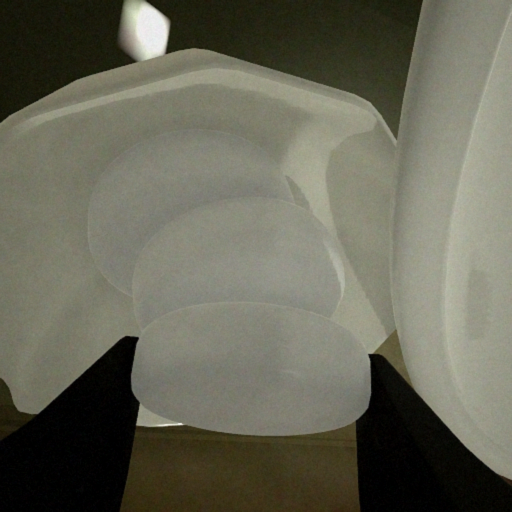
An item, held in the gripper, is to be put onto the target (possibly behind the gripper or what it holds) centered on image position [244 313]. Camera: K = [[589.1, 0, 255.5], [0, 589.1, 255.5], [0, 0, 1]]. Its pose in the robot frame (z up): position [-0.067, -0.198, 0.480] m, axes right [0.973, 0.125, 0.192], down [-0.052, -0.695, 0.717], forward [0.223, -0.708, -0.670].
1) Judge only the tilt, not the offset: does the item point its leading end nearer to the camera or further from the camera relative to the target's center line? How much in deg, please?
Nearer, 12°
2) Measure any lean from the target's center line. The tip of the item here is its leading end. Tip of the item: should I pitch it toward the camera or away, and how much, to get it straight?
Away, 12°
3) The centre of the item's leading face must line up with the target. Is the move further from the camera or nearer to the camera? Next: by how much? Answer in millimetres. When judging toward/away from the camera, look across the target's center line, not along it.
0 mm
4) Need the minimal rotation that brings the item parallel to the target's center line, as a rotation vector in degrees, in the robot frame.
[-15, 13, 0]
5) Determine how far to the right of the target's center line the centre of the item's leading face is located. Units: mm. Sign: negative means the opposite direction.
0
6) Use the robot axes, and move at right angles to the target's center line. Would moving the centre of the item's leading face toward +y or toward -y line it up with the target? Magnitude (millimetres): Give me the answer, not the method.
0 mm
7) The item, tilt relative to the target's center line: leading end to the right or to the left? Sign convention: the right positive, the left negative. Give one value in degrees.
16
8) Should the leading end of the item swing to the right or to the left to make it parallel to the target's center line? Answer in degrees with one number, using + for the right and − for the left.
-16
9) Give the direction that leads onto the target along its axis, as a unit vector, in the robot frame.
[0.00, 0.00, -1.00]
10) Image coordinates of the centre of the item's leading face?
[253, 344]
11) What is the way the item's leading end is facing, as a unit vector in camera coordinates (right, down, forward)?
[0.06, -0.87, 0.50]
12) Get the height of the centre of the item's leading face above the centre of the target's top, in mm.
8 mm
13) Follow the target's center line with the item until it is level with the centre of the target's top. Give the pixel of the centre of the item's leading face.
[246, 312]
